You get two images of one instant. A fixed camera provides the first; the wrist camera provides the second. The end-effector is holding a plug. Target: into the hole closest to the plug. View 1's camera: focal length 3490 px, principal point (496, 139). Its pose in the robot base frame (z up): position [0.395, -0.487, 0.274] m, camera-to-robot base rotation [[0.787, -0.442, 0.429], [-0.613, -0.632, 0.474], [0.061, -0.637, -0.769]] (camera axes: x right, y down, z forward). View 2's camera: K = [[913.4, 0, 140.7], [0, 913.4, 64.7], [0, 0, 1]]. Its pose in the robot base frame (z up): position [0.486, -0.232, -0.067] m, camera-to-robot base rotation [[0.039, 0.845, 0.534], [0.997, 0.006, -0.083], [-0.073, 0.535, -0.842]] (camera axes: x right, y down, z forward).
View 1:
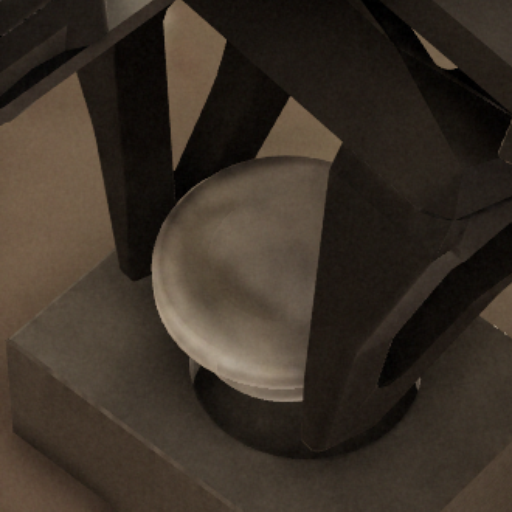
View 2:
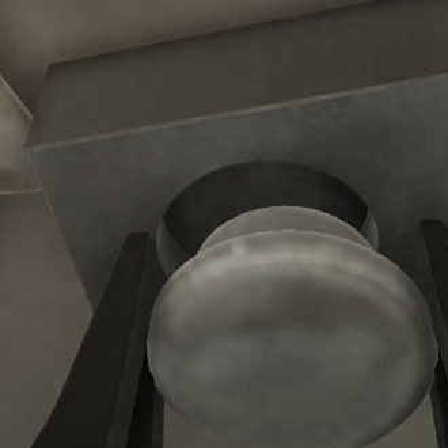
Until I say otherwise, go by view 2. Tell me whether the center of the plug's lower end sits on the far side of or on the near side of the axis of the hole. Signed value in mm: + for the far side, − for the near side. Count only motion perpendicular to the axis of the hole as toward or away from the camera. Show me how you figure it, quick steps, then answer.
View 2: leading end at (285, 281), hole at (266, 246)
View 1: leading end at (288, 321), hole at (306, 363)
Let g be the gap along the axis, d the offset away from view 2's camera, and s the offset to the right in view 2
s ≈ 2.8 mm
In view 2 it looks 5.5 mm out along the axis: 0.69 g + 0.72 d - 0.01 s = 5.5
In view 1 it looks -3.0 mm across the axis (right is positive): 0.74 d - 0.68 s = -3.0
Solving: g = 9.6 mm, d = -1.5 mm
So: -1.5
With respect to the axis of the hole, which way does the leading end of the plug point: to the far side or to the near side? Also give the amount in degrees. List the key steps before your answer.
Leading end at (285, 281)
10 mm back along its center line: (288, 326)
If it were straight, that would be at (289, 330)
The difference has a component of 3.2 px to the near side
At about 4.58 px/mm, that's 3.2 / 4.58 = 0.7 mm
Its back end leans asin(0.7 / 10) = 4° that way, so its leading end points to the far side
So: far side, 4 degrees
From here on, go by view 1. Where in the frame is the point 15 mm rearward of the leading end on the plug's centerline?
(286, 269)
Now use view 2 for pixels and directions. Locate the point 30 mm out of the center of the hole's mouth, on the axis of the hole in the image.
(274, 394)
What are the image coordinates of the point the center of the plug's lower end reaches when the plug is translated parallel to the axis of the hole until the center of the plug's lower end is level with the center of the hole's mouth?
(282, 239)
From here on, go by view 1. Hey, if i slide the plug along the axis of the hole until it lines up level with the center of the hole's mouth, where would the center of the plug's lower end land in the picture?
(287, 357)
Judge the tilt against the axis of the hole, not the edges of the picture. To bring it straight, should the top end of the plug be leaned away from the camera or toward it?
Lean it 3 degrees away from the camera.
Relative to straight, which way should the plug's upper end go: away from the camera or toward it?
Its upper end should go away from the camera.
